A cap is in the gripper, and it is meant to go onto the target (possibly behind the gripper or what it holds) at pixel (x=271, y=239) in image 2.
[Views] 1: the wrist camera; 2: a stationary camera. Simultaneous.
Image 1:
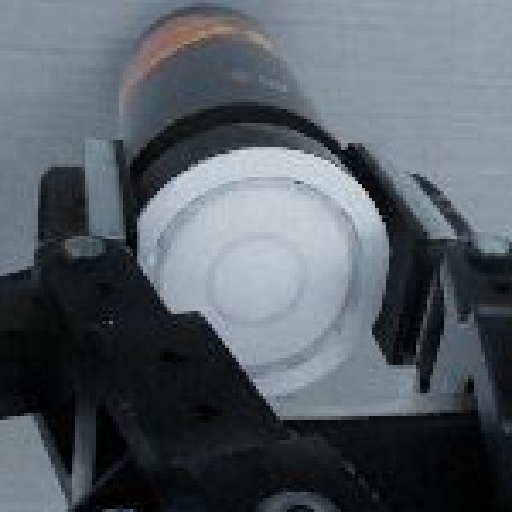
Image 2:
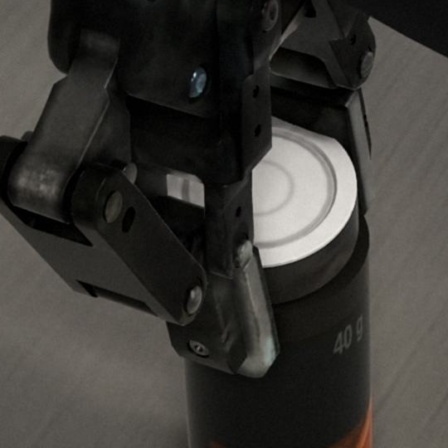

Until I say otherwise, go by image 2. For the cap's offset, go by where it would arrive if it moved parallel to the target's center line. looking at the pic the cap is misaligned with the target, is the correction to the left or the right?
to the right

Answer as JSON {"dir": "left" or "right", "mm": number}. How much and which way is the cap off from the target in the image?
{"dir": "left", "mm": 2}

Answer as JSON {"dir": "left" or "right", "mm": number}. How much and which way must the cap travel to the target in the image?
{"dir": "right", "mm": 2}

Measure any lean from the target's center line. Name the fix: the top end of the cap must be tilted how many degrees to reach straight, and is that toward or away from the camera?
4 degrees away from the camera

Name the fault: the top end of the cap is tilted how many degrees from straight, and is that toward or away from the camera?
4 degrees toward the camera

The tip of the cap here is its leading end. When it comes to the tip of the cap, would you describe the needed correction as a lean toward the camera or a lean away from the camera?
Toward

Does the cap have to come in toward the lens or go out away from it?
in

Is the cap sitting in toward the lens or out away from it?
out
